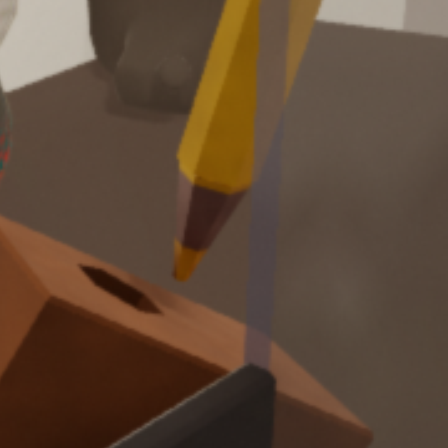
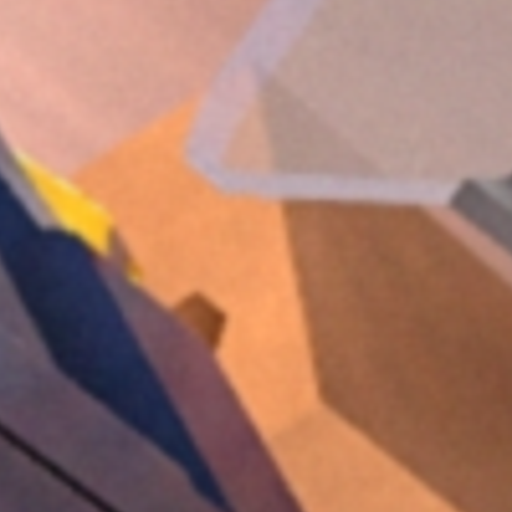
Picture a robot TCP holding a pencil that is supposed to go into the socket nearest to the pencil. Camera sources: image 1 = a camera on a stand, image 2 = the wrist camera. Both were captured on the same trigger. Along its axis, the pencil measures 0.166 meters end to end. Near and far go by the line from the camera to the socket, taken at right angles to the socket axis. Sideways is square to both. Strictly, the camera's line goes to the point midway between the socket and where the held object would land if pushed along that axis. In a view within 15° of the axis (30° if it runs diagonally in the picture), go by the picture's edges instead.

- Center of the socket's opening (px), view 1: [120, 289]
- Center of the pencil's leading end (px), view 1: [180, 278]
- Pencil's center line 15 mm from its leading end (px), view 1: [226, 139]
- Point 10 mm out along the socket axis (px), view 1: [175, 200]
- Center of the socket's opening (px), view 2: [180, 343]
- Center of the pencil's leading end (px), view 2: [135, 276]
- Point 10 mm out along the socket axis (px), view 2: [104, 282]
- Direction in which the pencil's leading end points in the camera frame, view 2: [0.48, 0.26, 0.84]
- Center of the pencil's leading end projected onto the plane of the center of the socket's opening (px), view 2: [158, 295]
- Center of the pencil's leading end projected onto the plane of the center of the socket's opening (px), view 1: [163, 304]
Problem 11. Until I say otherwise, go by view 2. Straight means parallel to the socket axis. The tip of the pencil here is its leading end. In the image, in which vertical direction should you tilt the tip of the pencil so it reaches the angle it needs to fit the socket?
Down
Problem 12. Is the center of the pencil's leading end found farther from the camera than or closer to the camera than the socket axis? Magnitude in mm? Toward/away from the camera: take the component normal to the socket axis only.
5.8 mm farther
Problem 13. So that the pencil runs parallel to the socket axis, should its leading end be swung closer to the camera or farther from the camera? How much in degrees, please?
21 deg closer
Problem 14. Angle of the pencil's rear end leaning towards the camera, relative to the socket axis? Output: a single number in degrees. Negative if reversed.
21
